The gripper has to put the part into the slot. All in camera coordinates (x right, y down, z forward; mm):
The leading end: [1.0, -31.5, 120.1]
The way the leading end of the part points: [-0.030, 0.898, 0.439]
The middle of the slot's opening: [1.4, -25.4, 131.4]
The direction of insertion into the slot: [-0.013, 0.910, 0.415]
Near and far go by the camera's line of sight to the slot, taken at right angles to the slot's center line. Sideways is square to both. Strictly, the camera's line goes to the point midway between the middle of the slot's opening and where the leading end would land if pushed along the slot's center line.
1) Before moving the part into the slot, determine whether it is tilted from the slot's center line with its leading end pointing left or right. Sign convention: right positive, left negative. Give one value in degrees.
-1
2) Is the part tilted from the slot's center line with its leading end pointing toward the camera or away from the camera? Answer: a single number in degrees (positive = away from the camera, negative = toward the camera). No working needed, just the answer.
2
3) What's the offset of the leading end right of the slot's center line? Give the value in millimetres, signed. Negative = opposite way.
-0.4
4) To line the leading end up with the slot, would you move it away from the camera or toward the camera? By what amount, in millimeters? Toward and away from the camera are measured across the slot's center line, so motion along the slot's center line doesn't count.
Away, 7.8 mm
